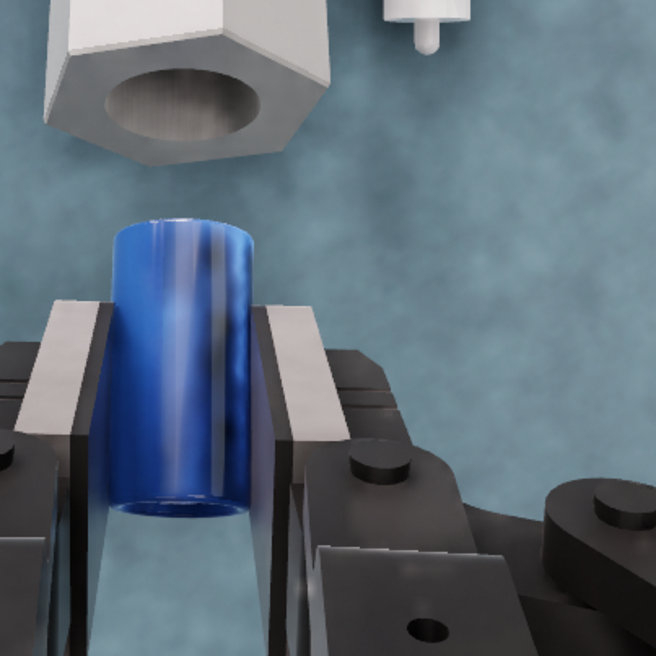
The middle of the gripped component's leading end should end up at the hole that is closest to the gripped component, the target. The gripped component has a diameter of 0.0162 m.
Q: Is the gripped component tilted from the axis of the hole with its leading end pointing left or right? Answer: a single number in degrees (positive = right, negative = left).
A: 1
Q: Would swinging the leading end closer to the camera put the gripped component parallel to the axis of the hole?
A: No
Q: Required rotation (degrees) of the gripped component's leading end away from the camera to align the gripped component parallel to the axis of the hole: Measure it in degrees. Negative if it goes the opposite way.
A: 4
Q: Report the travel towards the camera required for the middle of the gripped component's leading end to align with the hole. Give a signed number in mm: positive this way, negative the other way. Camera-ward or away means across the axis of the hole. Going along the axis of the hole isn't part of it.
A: 0.5
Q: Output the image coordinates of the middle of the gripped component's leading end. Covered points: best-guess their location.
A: (183, 240)
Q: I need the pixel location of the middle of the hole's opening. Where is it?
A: (182, 106)
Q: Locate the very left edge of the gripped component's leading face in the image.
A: (113, 238)
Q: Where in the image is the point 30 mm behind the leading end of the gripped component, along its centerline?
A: (179, 508)
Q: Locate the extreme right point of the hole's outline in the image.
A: (260, 106)
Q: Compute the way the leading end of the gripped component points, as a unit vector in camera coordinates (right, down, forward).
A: [0.02, -0.91, 0.41]
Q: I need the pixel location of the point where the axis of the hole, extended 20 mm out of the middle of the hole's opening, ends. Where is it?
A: (182, 260)
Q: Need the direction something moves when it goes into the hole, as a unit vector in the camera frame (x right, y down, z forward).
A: [0.01, -0.88, 0.48]
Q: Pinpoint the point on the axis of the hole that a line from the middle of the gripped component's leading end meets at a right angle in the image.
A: (182, 238)
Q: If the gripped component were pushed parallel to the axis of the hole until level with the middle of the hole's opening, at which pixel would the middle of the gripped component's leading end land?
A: (183, 108)
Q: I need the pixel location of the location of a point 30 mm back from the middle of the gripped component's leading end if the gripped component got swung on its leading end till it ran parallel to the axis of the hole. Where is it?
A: (182, 504)
